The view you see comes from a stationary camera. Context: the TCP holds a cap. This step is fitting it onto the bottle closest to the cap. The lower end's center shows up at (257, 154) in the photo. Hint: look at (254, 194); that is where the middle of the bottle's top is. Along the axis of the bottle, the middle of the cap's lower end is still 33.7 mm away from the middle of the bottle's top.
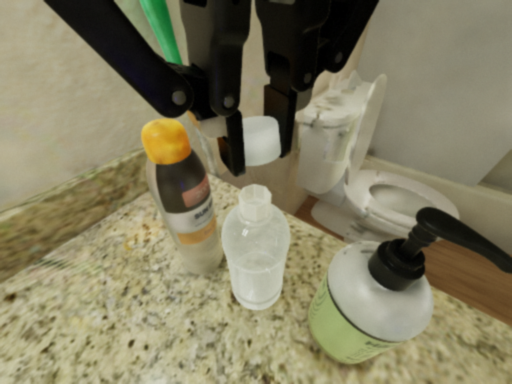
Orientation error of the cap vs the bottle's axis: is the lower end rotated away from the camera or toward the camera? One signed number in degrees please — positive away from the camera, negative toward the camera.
-9
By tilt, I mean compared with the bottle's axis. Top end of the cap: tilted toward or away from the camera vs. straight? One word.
away
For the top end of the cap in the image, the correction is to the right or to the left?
right
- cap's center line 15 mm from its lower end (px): (253, 130)
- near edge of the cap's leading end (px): (256, 165)
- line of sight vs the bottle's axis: 46 degrees
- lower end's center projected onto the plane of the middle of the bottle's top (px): (257, 194)
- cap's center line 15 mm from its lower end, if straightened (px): (256, 131)
